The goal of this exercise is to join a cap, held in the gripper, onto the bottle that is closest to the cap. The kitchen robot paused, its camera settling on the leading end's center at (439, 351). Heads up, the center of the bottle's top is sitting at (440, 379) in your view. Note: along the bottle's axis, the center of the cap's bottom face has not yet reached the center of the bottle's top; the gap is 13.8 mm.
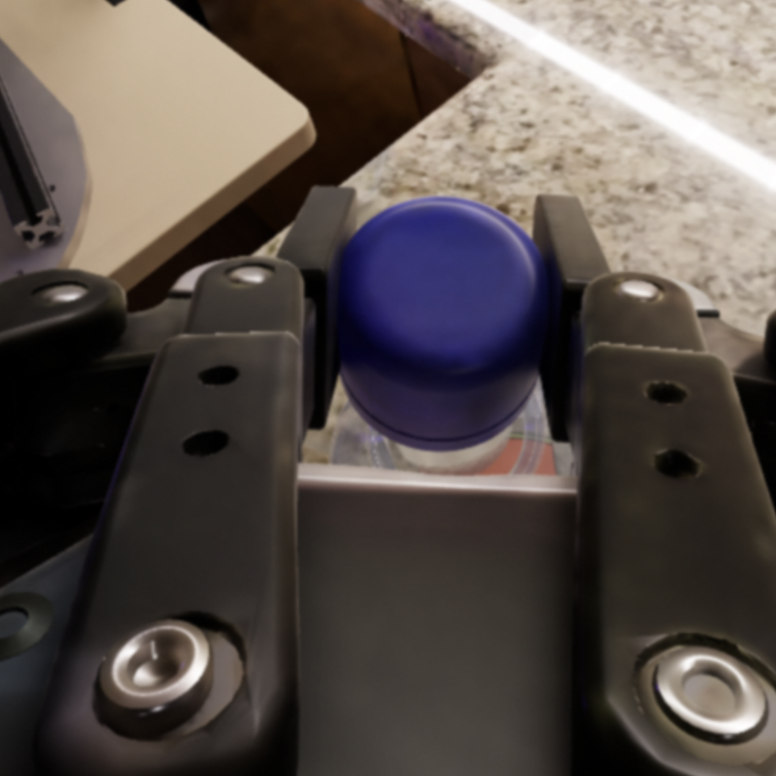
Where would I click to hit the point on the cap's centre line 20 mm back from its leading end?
(442, 282)
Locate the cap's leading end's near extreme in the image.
(468, 449)
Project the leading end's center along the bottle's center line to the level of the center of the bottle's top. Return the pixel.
(451, 391)
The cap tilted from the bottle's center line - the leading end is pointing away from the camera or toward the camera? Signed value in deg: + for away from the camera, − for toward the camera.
3.3
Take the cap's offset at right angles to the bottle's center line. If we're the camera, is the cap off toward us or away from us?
toward us
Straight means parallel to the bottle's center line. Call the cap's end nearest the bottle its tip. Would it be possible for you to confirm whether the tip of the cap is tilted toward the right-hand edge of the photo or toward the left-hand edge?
It is tilted toward the left-hand edge.
